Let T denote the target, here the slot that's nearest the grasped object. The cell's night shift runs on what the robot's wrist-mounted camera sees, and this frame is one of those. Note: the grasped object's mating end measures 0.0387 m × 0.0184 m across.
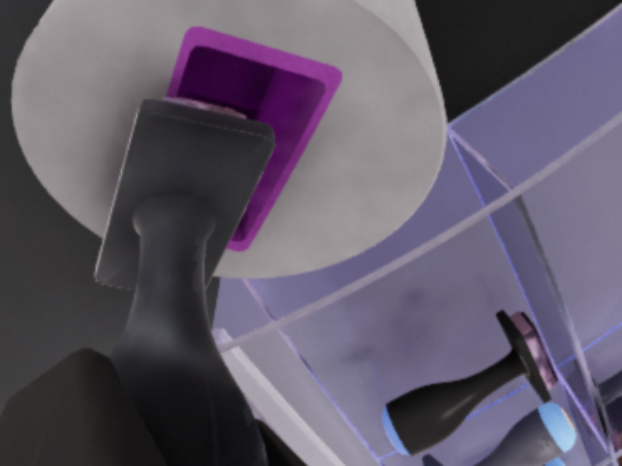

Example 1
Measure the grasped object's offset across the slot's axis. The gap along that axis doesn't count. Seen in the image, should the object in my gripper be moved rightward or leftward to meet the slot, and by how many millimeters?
Rightward, 6.2 mm
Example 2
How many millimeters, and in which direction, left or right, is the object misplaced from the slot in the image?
6.2 mm, left
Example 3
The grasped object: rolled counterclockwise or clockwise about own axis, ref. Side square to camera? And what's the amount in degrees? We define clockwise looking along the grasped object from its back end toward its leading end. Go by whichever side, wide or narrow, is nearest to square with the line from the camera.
Clockwise, 12°
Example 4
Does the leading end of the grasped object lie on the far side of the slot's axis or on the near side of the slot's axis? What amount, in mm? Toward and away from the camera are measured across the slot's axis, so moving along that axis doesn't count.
Far side, 4.6 mm
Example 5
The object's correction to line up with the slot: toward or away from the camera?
Toward
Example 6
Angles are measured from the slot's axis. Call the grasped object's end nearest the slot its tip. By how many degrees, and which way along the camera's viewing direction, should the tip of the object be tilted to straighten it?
5° toward the camera
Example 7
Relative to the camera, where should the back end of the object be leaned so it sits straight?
Away from the camera
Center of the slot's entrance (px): (221, 159)
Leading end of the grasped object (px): (176, 182)
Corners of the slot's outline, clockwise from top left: (193, 42), (329, 82), (242, 243), (138, 215)
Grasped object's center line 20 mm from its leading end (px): (170, 286)
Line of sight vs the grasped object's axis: 45°
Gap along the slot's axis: 2.5 mm
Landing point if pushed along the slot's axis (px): (179, 171)
